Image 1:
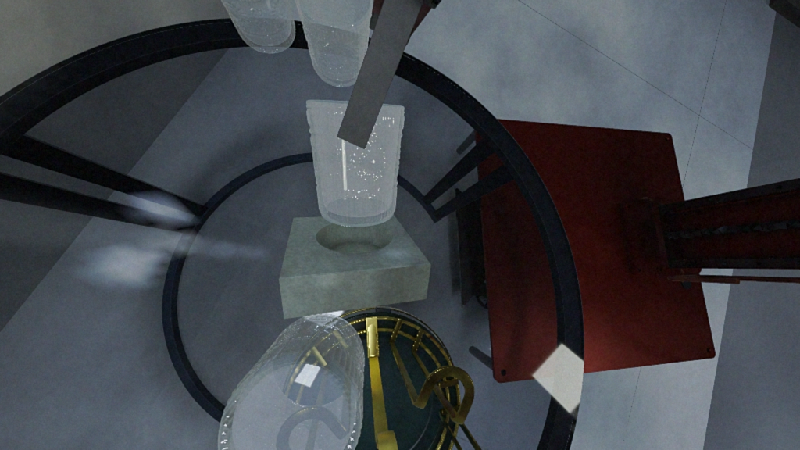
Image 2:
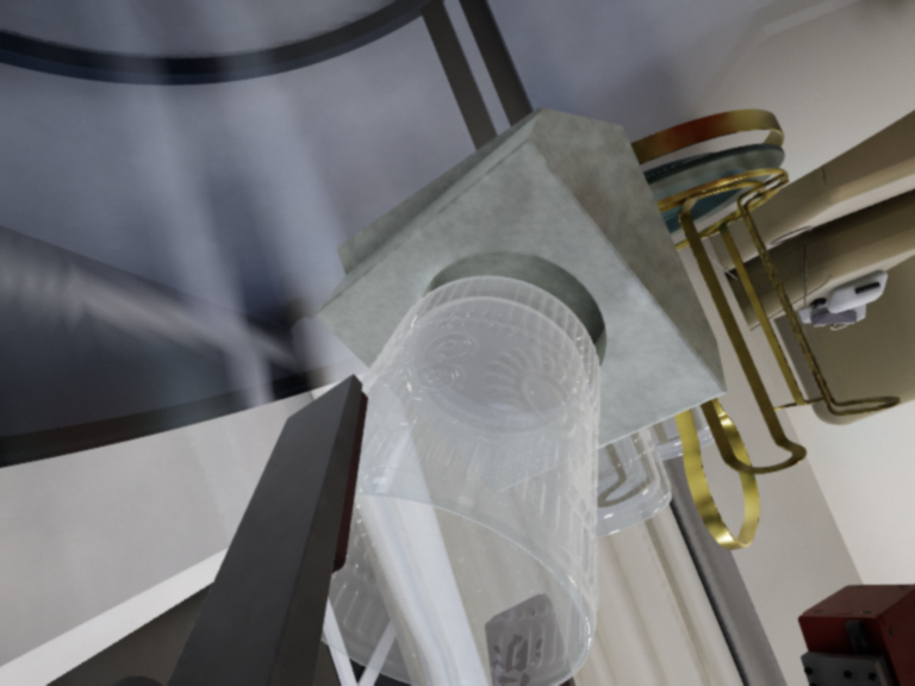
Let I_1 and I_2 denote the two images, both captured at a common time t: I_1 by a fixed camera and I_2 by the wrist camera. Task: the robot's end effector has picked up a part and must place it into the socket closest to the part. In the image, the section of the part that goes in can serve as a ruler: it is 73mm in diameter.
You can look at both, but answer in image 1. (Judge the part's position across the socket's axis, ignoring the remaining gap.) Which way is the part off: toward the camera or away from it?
Away from the camera, 4.1 mm.
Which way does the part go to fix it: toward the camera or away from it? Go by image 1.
Toward the camera, 4.1 mm.
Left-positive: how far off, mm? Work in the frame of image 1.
-2.4 mm
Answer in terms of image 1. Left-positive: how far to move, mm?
2.4 mm
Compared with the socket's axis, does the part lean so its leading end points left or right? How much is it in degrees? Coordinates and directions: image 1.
1° right
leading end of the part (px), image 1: (358, 213)
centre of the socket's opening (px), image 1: (355, 234)
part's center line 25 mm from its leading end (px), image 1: (357, 188)
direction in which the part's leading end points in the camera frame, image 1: [-0.06, 0.92, 0.39]
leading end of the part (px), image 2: (497, 359)
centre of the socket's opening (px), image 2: (507, 338)
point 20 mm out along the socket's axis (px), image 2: (498, 368)
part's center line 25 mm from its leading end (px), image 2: (482, 404)
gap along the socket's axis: 20.9 mm
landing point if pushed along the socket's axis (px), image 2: (507, 327)
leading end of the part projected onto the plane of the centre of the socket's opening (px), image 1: (357, 233)
